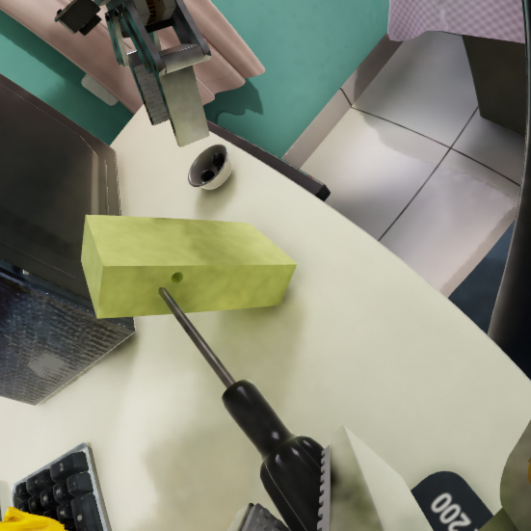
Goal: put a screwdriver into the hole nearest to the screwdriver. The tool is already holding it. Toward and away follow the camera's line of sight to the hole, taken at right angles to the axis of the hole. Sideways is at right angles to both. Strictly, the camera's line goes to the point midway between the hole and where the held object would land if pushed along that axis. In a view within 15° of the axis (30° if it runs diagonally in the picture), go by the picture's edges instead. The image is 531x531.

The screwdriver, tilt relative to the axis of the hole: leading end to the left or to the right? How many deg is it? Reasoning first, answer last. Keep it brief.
Leading end at (157, 283)
50 mm back along its center line: (213, 361)
If it were straight, that would be at (204, 367)
The difference has a component of 11.1 px to the right
At about 2.99 px/mm, that's 11.1 / 2.99 = 3.7 mm
Its tail end leans asin(3.7 / 50) = 4° that way, so its leading end points to the left
Final answer: 4° left
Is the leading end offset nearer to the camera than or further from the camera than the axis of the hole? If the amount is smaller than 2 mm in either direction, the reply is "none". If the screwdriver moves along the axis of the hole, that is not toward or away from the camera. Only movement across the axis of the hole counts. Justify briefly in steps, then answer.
Leading end at (157, 283), hole at (177, 277)
Gap along the axis ≈ 1.9 mm
Pushed straight in, it lands at (155, 281)
Its miss has a component of 7.9 px nearer to the camera
Scale that way ≈ 1.71 px/mm
Offset = 7.9 / 1.71 = 4.6 mm
Final answer: nearer
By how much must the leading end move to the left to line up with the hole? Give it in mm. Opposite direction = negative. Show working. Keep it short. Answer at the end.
Leading end at (157, 283), hole at (177, 277)
Gap along the axis ≈ 1.9 mm
Pushed straight in, it lands at (155, 281)
Its miss has a component of 20.5 px to the left
Scale that way ≈ 2.25 px/mm
Offset = 20.5 / 2.25 = 9.1 mm
Final answer: -9.1
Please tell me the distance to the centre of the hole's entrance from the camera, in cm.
15.7 cm
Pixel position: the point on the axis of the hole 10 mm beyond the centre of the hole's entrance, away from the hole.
(185, 290)
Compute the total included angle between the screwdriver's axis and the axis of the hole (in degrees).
4
